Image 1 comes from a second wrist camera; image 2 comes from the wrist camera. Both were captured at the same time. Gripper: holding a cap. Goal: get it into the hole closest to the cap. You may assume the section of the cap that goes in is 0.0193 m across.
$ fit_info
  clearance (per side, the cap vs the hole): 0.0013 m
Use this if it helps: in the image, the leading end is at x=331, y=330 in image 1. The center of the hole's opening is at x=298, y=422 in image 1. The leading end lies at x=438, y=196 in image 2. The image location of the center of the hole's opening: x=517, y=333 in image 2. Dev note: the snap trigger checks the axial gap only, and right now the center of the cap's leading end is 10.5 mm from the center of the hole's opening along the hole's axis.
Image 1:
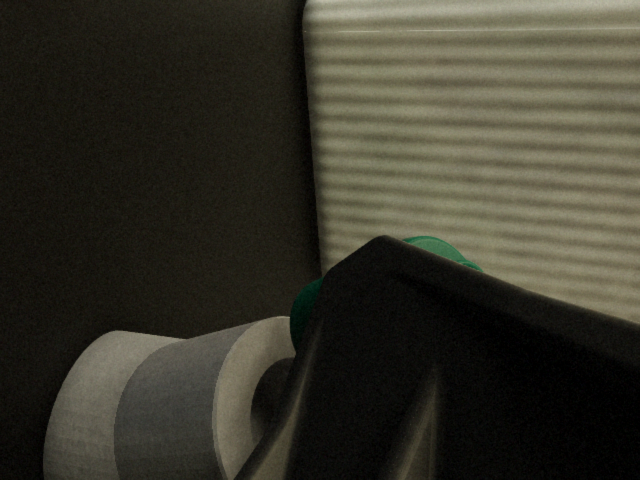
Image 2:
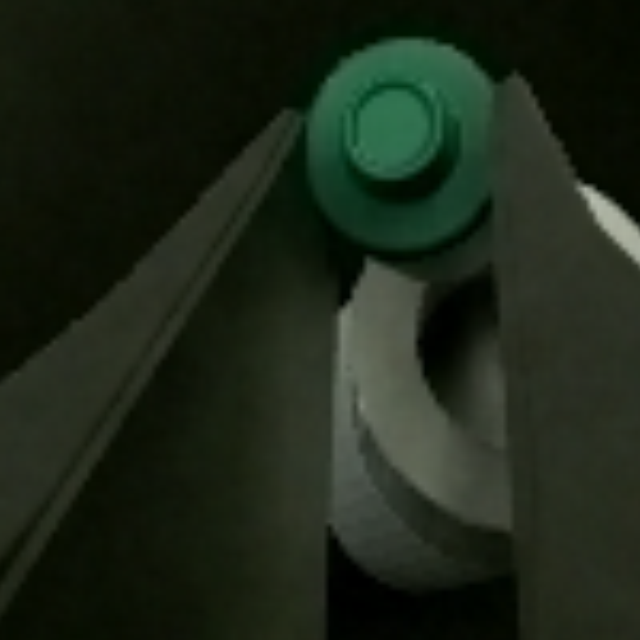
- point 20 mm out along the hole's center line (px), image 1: x=395, y=410
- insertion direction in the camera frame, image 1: [-0.75, 0.25, 0.62]
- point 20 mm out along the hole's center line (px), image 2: x=534, y=276
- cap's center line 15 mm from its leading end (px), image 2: x=415, y=162
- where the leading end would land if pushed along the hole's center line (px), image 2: x=435, y=229
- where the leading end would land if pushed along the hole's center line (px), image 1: x=285, y=341
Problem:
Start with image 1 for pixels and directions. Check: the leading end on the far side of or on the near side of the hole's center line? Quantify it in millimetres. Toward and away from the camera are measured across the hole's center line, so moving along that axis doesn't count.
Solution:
far side, 0.1 mm
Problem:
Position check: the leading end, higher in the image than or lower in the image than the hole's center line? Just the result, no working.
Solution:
higher
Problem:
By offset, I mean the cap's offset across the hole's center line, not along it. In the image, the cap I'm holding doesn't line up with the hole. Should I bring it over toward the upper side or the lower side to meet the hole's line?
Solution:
lower
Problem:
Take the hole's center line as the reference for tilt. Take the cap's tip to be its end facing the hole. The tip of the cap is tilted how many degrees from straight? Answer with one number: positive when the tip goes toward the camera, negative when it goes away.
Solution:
-12°
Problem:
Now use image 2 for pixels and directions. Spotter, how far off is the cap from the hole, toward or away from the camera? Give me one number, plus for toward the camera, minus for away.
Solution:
-8.5 mm
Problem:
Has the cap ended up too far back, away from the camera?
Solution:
Yes
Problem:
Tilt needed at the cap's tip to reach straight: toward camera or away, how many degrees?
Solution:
Toward, 9°
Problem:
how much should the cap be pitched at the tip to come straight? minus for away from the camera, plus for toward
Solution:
+9°
